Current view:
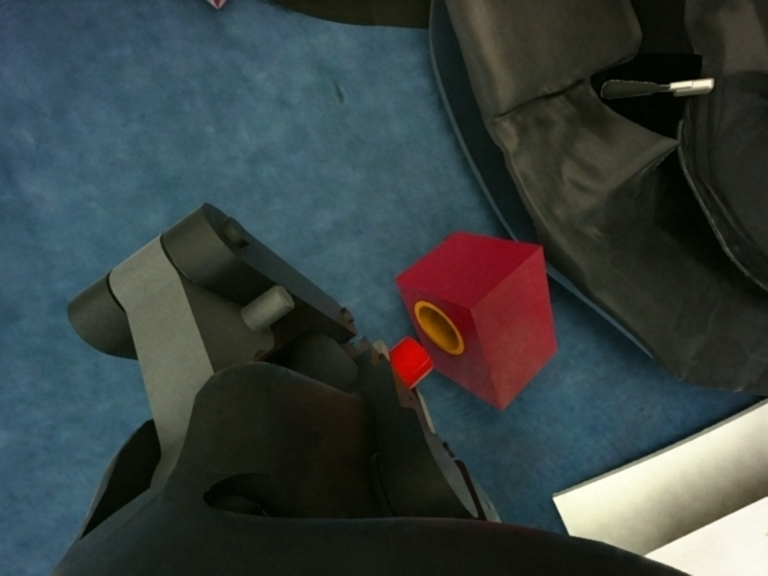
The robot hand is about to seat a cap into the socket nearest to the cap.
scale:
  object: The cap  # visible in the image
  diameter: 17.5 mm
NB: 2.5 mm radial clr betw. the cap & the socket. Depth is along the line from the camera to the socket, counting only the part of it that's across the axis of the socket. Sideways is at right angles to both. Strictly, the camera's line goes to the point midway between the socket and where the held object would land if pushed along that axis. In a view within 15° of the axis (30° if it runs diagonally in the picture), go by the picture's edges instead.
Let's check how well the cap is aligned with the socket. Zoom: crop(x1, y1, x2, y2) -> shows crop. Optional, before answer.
crop(380, 280, 480, 380)
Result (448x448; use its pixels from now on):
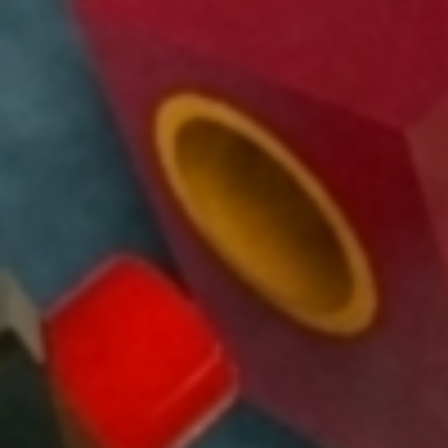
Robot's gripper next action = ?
Shift the cap 2.4 mm up in the image and 10.5 mm toward the camera. Then push it straight in.
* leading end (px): (174, 325)
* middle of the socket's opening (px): (259, 216)
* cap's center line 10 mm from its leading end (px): (98, 392)
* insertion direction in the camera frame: [0.75, -0.56, 0.36]
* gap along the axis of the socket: 9.7 mm
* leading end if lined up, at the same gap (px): (185, 280)
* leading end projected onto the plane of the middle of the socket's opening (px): (244, 263)
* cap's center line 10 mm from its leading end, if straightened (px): (99, 392)
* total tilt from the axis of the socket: 1.2 degrees
